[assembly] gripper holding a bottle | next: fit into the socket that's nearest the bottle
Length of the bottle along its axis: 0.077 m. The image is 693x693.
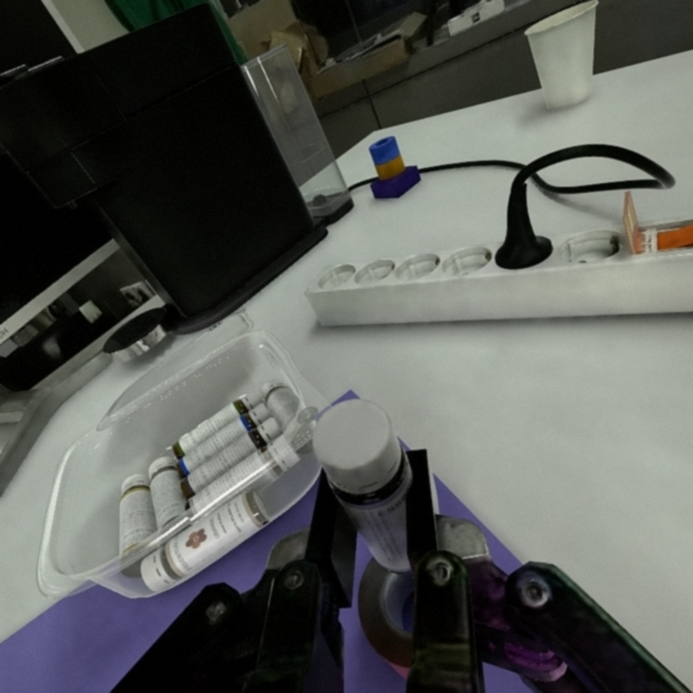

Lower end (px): (401, 541)
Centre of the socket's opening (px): (414, 595)
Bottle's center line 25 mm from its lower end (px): (389, 514)
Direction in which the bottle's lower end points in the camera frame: [0.26, 0.68, 0.68]
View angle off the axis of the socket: 26.2°
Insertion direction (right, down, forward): [0.39, 0.73, 0.56]
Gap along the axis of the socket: 35.0 mm
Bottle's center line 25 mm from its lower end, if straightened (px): (378, 507)
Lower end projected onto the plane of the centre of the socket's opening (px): (427, 580)
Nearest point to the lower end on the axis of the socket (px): (386, 557)

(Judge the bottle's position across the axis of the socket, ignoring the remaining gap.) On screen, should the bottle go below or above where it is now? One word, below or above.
below

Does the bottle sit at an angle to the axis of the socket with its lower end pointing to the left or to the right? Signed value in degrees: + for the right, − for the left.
-7.7

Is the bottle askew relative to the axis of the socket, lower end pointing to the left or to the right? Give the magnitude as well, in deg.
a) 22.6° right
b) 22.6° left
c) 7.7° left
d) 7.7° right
c

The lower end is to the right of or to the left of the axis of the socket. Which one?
Right

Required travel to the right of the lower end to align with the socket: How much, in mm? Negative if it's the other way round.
-6.6

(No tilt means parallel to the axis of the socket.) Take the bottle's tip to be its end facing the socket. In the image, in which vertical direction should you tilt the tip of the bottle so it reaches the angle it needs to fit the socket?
Down

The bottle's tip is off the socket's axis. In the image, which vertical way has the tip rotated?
Up
